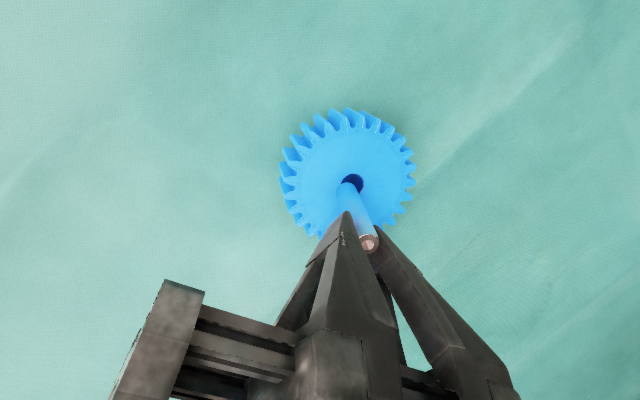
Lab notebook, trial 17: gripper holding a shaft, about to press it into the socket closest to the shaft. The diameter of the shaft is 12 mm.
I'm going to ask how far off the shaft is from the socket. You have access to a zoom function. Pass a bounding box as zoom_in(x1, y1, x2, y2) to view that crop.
zoom_in(300, 150, 400, 250)
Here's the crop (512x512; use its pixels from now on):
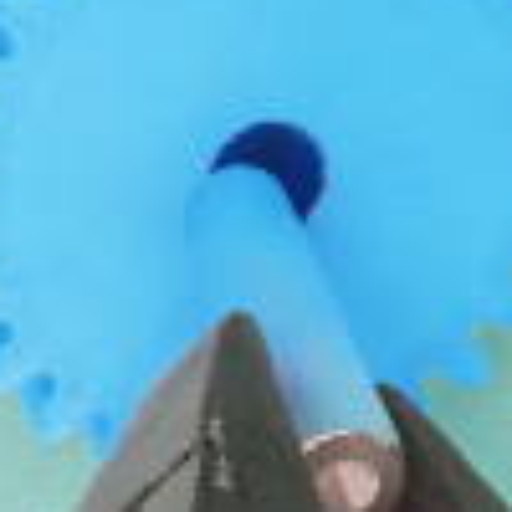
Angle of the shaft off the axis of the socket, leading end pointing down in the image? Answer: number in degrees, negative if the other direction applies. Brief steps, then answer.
Leading end at x=234, y=212
50 mm back along its center line: x=344, y=487
If it were straight, that would be at x=391, y=419
The difference has a component of 66.3 px down in the image
At about 10.18 px/mm, that's 66.3 / 10.18 = 6.5 mm
Its back end leans asin(6.5 / 50) = 7° that way, so its leading end points up in the image
Answer: -7
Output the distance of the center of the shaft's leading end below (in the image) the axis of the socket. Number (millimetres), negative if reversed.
0.9
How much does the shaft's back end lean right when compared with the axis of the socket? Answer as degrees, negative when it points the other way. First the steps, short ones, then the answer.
Leading end at x=234, y=212
50 mm back along its center line: x=344, y=487
If it were straight, that would be at x=391, y=419
The difference has a component of 40.9 px left
At about 11.04 px/mm, that's 40.9 / 11.04 = 3.7 mm
Its back end leans asin(3.7 / 50) = 4° that way, so its leading end points right
Answer: -4
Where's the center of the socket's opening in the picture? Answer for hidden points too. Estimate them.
x=269, y=181
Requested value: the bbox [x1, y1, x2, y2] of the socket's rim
[212, 125, 325, 237]
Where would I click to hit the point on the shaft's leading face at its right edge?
x=287, y=210
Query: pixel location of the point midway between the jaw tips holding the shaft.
x=296, y=367
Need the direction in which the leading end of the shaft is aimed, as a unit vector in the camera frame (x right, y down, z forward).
[-0.13, -0.50, 0.86]
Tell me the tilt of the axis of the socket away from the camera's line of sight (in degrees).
27°
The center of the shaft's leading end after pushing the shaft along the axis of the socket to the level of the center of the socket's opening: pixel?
x=219, y=192
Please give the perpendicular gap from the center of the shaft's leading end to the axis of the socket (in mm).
5.9 mm
